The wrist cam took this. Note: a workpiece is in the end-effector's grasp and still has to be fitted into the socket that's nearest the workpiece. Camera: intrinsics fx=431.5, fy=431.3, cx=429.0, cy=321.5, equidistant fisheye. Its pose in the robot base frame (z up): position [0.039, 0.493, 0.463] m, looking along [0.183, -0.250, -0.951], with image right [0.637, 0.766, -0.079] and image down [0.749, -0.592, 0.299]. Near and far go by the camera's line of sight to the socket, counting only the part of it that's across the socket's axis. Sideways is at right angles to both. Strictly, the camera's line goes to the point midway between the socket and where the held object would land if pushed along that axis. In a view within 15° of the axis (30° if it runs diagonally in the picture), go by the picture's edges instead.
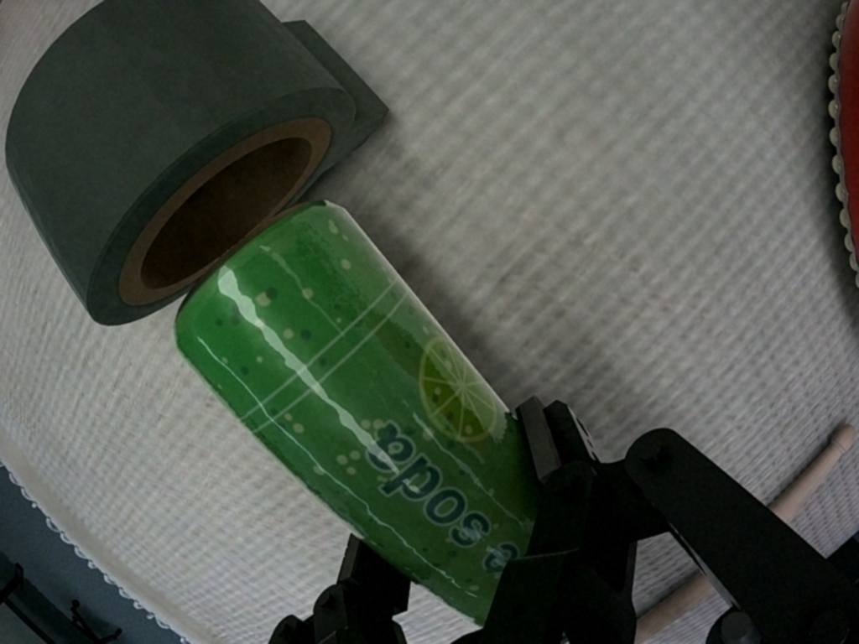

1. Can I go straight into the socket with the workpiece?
Not yet. Move the workpiece 4 mm right and 7 mm to the far side. Then guide it straight in.

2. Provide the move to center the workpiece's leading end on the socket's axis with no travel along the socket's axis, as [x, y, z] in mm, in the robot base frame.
[0.0, 0.4, -8.3]

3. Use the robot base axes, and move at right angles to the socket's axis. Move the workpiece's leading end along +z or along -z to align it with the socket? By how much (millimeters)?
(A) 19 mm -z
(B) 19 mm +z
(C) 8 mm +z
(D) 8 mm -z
D

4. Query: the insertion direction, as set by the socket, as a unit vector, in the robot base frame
[-1.00, 0.00, 0.00]

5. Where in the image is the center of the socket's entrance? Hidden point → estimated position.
[228, 216]

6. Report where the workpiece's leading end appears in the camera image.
[245, 261]

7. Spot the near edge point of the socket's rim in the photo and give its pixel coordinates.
[205, 182]

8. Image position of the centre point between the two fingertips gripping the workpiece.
[461, 477]

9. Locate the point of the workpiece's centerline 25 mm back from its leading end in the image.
[306, 335]

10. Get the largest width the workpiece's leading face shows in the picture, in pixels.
193

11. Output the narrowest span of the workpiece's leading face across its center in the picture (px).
36

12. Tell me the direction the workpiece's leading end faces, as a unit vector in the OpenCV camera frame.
[-0.62, -0.76, -0.20]

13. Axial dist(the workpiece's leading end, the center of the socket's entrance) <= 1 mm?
No

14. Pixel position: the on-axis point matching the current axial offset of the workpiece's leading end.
[260, 255]

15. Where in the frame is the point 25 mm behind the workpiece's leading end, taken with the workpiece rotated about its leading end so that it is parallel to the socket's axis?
[307, 334]

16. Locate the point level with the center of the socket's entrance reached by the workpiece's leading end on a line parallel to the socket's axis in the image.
[212, 219]
